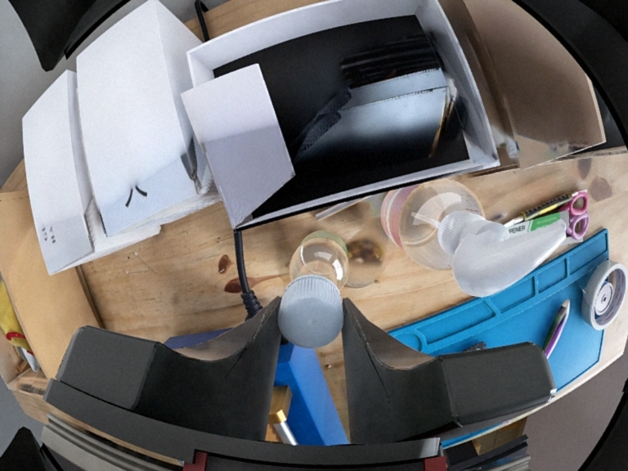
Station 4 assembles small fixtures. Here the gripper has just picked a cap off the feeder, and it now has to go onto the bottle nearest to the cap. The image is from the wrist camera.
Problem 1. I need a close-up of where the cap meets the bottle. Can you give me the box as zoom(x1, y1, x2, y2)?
zoom(270, 250, 380, 360)
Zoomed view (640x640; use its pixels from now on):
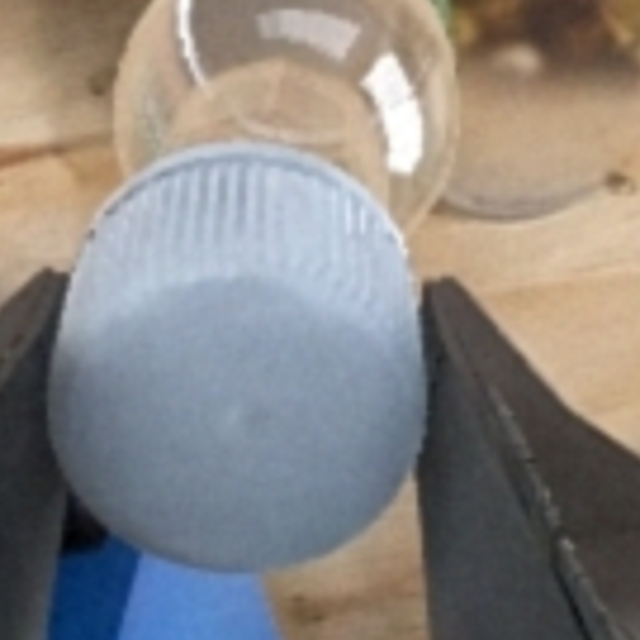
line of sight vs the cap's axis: 28°
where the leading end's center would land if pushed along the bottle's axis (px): [258, 229]
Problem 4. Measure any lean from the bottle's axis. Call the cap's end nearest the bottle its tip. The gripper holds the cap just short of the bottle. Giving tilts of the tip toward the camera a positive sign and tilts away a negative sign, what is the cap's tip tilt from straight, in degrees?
+4°
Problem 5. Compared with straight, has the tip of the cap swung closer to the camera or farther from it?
closer
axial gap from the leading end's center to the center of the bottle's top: 18.0 mm
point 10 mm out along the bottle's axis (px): [249, 265]
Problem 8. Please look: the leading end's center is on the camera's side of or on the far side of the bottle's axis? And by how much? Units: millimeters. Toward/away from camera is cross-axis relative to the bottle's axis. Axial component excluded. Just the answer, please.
far side, 0.1 mm
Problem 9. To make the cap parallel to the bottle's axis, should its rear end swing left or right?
left
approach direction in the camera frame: [0.08, -0.17, 0.98]
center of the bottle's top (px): [257, 229]
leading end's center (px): [243, 298]
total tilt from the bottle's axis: 5°
